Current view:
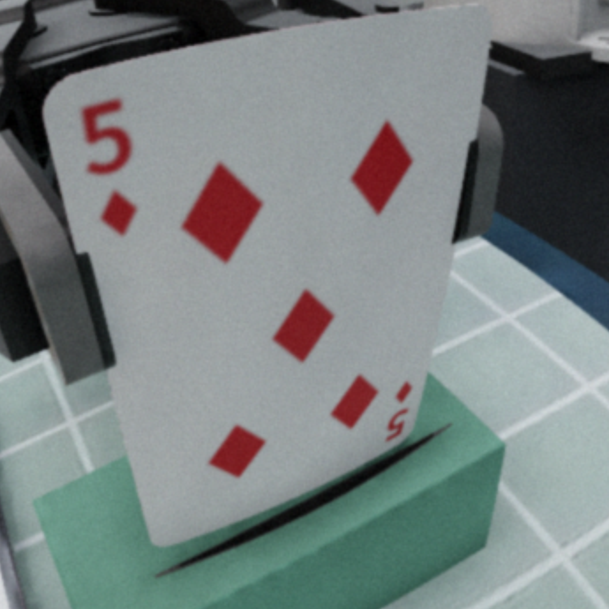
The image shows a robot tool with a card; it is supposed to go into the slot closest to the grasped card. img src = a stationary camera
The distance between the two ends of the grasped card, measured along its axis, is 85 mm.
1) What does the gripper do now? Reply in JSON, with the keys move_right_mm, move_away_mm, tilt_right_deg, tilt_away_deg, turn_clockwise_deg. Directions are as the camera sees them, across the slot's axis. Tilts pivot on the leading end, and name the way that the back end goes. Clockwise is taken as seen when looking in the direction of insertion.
{"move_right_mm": 4.3, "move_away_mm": -0.9, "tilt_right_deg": -7, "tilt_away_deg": 6, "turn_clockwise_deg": 0}
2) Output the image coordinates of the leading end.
(292, 494)
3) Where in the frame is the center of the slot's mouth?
(316, 501)
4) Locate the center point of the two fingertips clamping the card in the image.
(289, 227)
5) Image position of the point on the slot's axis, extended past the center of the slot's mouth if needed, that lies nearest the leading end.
(316, 494)
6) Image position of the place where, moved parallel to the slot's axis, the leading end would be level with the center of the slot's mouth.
(293, 501)
